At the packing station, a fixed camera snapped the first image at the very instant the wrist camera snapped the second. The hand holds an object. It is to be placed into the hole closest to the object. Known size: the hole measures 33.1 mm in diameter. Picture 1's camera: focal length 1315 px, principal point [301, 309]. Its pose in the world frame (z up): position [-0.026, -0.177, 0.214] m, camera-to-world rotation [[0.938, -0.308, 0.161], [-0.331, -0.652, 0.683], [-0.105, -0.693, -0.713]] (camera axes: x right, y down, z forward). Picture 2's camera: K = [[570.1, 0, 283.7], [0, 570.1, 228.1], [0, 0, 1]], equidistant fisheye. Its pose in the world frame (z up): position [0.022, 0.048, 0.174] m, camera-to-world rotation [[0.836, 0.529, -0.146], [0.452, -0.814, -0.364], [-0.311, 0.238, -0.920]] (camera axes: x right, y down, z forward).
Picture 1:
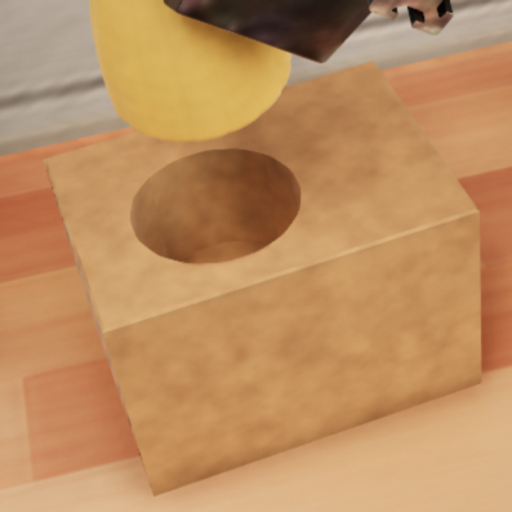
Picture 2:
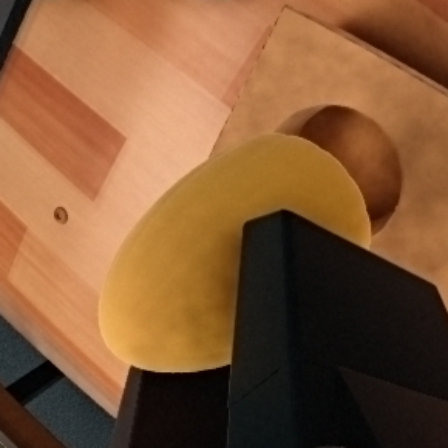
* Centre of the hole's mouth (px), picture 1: [215, 203]
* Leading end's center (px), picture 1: [199, 71]
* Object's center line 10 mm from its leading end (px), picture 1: [187, 30]
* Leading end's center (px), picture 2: [284, 224]
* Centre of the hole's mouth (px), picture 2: [329, 177]
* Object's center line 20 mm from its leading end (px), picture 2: [219, 267]
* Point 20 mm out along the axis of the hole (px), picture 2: [304, 193]
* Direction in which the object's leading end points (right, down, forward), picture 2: [0.47, -0.32, 0.82]
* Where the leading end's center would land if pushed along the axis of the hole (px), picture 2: [328, 191]
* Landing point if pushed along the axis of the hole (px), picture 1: [226, 210]

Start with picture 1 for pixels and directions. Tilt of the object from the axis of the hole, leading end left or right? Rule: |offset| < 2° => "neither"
Right

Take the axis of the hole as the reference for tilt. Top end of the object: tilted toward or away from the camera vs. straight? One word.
toward
